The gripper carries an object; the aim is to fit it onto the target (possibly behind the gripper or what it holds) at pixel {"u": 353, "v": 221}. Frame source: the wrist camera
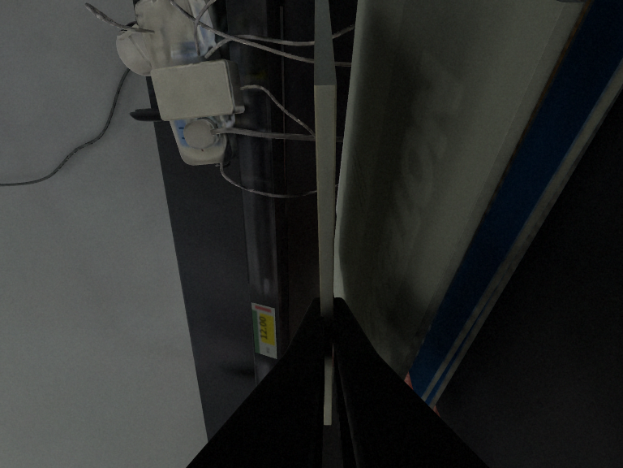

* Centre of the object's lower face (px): [329, 223]
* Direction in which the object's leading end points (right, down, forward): [1.00, -0.01, -0.04]
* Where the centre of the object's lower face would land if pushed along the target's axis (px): [363, 223]
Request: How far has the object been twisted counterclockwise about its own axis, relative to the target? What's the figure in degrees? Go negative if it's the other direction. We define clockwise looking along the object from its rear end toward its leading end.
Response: -1
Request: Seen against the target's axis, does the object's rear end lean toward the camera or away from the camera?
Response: Away
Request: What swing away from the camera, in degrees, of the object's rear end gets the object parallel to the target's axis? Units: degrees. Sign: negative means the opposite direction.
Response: -4
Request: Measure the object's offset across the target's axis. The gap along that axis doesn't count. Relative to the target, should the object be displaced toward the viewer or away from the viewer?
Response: Away from the viewer
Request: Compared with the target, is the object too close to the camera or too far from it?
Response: Too close
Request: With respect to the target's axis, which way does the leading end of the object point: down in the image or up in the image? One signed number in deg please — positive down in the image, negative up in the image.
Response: -1
